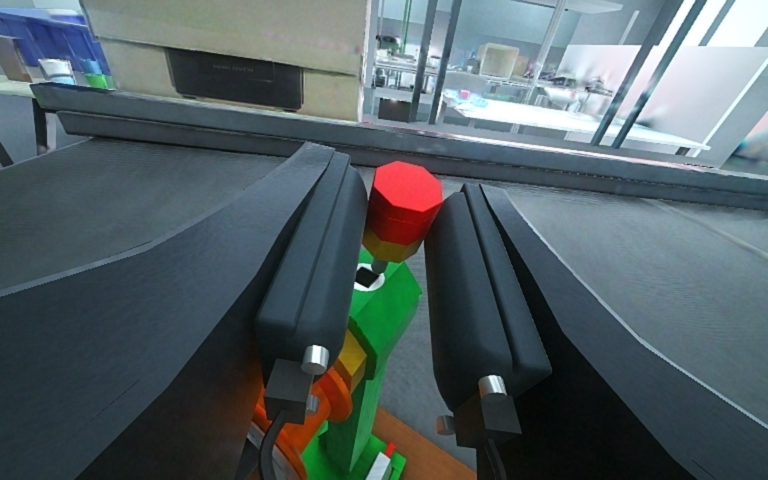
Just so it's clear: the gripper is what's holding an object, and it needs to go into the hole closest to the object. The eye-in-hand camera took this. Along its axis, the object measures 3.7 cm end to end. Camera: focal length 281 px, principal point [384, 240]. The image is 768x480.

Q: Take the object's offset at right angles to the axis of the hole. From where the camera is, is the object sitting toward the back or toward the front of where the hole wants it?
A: back
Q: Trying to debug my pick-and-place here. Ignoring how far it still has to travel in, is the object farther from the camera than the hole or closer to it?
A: Farther
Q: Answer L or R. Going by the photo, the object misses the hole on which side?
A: R
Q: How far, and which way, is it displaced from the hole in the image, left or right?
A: 3.8 mm right
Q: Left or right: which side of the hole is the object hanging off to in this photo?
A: right
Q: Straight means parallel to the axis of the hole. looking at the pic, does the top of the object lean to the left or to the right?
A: right
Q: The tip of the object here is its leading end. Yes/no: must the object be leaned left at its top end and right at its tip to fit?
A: yes
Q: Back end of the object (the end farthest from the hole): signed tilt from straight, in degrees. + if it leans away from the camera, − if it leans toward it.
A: -16°
